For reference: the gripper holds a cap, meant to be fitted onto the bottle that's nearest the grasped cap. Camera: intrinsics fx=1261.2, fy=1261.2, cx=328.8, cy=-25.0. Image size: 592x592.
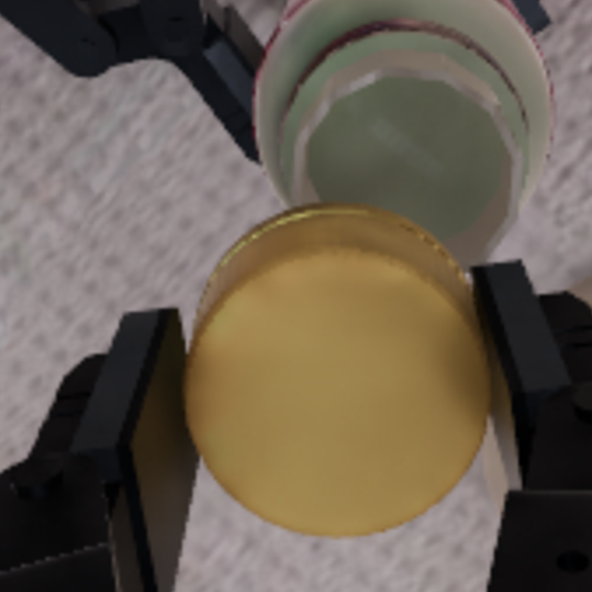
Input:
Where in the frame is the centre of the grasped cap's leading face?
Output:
(337, 339)
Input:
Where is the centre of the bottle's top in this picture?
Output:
(406, 181)
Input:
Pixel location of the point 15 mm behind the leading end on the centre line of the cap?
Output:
(337, 388)
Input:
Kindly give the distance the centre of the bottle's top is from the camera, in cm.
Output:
18.6 cm
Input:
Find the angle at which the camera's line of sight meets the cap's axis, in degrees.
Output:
24°
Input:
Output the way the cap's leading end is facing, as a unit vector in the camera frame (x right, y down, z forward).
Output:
[0.01, -0.14, 0.99]
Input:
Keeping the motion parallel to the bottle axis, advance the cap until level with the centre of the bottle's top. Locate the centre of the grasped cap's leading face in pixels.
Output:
(340, 306)
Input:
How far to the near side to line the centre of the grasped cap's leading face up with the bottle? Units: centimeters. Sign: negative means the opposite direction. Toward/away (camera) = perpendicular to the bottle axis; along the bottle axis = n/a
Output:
1.93
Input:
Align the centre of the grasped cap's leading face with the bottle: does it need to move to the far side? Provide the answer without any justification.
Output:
No
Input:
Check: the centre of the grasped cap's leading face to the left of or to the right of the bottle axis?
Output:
Left
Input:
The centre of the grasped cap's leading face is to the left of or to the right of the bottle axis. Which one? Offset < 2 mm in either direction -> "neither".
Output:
Left
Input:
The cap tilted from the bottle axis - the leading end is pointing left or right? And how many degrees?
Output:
Left, 2°
